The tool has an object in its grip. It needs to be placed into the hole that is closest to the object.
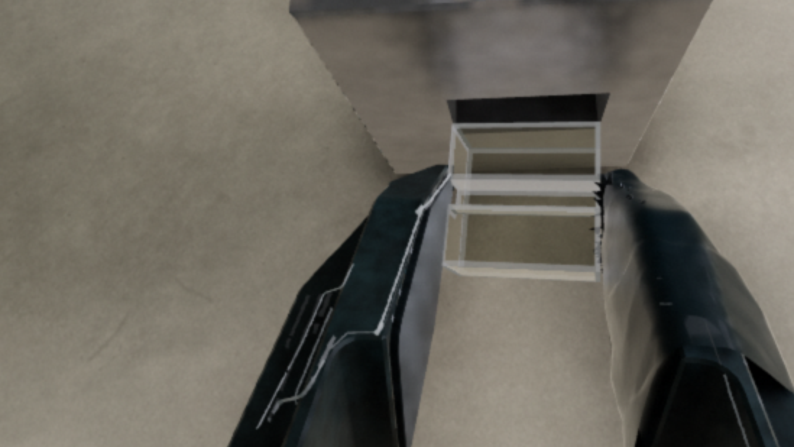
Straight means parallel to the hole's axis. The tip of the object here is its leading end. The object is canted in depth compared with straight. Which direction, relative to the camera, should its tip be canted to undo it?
Away from the camera
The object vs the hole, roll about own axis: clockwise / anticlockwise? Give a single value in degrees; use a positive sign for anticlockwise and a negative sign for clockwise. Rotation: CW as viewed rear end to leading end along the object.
7.5
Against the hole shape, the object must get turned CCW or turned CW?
CW
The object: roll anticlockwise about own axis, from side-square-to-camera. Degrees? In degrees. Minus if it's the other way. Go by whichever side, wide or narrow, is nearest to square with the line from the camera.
7.7
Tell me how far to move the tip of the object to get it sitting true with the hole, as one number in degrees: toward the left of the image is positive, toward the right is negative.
4.9°
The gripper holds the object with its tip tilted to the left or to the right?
The tip is tilted to the right.
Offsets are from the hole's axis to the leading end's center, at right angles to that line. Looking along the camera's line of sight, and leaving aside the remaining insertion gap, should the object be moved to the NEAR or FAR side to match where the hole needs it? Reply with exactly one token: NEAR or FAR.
NEAR
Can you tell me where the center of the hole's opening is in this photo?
(527, 115)
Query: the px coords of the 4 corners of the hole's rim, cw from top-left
(446, 100), (610, 92), (598, 128), (456, 134)
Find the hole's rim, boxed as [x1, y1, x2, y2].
[446, 92, 610, 134]
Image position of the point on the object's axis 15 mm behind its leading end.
(525, 207)
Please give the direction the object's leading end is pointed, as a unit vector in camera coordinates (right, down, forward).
[0.07, -0.95, 0.31]
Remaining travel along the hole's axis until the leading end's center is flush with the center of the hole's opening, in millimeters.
2.7 mm
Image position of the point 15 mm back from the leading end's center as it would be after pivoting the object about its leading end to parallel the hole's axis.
(532, 207)
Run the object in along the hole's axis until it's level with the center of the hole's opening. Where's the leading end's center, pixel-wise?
(528, 124)
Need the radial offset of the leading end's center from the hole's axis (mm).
4.5
